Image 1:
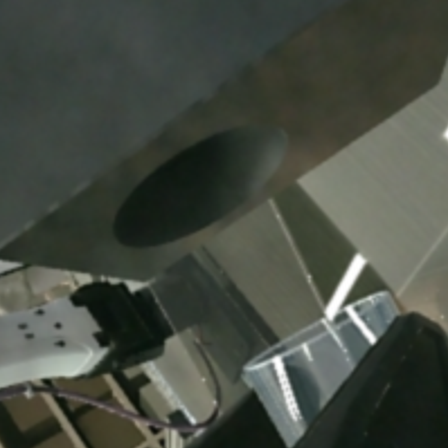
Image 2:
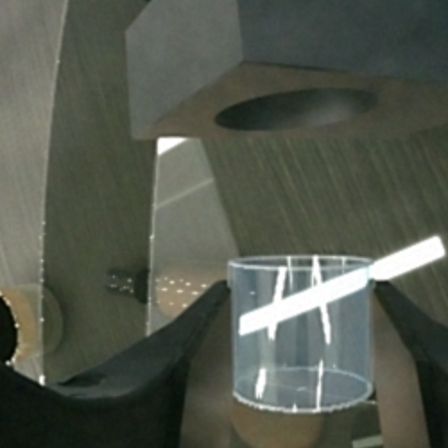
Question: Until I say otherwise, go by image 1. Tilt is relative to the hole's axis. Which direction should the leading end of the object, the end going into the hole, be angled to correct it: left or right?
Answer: left
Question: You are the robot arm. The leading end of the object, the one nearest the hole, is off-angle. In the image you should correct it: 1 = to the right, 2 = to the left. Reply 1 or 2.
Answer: 2
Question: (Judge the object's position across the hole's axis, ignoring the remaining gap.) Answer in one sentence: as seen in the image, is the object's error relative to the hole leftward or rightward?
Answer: Its error is rightward.
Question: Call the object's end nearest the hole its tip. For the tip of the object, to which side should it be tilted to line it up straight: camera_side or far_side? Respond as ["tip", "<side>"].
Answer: ["tip", "far_side"]
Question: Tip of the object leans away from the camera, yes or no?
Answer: No
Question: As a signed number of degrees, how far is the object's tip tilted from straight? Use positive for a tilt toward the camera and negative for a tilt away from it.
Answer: +6°
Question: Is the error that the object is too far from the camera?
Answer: Yes
